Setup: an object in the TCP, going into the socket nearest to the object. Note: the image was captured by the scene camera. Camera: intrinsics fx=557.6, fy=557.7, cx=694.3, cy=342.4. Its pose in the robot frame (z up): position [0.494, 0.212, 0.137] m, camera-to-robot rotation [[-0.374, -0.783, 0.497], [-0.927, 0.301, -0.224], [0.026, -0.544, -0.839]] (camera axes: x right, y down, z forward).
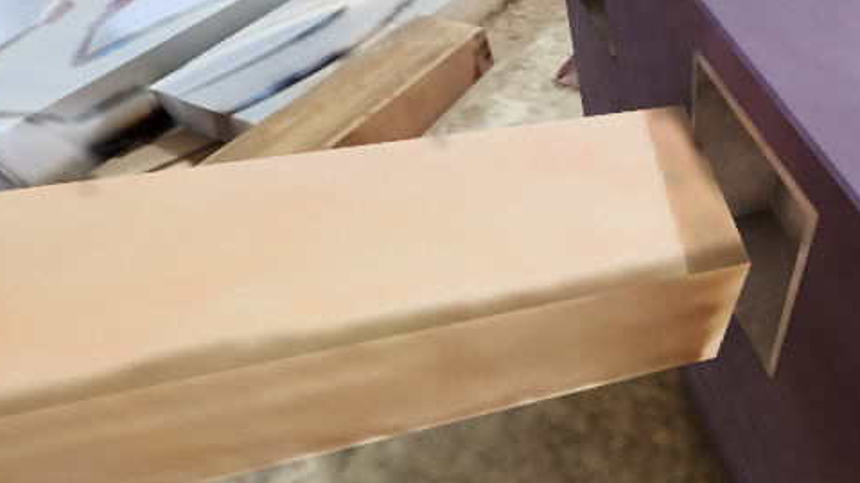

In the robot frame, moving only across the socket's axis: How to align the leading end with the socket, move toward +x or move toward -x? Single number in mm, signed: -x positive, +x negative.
+1.0

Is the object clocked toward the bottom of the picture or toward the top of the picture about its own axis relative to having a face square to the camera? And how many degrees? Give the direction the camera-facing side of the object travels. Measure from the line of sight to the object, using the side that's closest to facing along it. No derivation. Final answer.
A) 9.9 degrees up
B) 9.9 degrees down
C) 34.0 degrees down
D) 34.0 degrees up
D

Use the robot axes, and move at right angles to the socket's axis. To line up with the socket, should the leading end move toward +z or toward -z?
+z

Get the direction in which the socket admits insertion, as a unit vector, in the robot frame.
[0.00, -1.00, 0.00]

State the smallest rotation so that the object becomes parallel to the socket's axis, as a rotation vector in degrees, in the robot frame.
[-3, 0, 3]

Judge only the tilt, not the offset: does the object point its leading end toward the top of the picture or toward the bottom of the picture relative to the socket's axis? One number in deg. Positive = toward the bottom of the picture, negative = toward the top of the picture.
+4.6

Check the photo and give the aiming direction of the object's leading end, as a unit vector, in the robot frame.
[-0.06, -1.00, -0.06]

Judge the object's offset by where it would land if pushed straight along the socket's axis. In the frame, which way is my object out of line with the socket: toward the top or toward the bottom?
bottom

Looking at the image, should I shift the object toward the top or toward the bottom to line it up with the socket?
Shift it toward the top of the image.

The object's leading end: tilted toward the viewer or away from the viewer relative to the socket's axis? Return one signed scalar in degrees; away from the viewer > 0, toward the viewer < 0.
+0.5

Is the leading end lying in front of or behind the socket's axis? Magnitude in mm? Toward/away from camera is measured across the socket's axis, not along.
behind, 2.7 mm

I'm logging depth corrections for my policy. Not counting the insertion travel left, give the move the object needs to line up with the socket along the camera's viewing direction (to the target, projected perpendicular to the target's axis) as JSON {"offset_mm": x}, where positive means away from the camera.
{"offset_mm": -2.7}

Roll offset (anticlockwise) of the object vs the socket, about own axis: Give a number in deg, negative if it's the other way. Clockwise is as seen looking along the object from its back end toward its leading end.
-8.2
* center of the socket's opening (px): (735,223)
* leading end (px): (701,241)
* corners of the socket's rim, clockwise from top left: (697,59), (808,215), (768,367), (692,228)
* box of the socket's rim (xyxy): [692, 59, 808, 367]
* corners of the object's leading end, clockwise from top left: (684,104), (751,262), (715,357), (667,227)
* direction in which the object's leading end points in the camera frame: [0.94, -0.22, 0.25]
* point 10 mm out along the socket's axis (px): (669,242)
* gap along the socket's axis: 4.7 mm
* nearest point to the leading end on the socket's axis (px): (704,232)
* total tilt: 4.6 degrees
